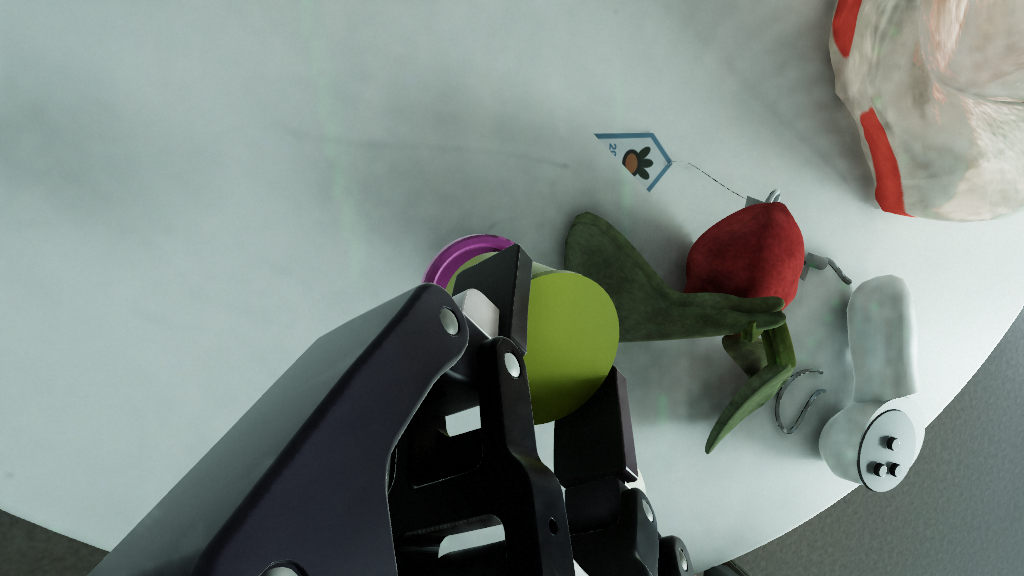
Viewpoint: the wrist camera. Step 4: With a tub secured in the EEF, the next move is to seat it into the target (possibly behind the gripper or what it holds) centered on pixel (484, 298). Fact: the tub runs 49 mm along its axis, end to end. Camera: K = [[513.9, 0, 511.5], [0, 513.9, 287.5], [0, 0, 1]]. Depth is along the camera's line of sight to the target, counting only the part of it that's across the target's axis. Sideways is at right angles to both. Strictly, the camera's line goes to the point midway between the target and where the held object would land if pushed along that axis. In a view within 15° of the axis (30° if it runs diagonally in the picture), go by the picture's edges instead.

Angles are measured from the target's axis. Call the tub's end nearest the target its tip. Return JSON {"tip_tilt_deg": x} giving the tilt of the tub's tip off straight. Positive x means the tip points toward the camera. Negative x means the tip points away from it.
{"tip_tilt_deg": 6.3}

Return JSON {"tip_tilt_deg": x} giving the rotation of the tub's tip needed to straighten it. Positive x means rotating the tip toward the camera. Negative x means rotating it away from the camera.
{"tip_tilt_deg": -6.3}

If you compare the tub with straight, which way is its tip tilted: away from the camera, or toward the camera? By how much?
Toward the camera, 6.3 degrees

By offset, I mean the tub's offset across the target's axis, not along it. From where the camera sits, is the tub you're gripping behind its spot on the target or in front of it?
In front

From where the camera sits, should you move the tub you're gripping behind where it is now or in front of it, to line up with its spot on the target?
Behind

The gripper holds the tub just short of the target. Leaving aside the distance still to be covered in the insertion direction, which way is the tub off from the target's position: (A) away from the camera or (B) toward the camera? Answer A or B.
B

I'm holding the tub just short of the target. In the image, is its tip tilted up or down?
Up

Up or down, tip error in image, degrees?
Up 6.5°
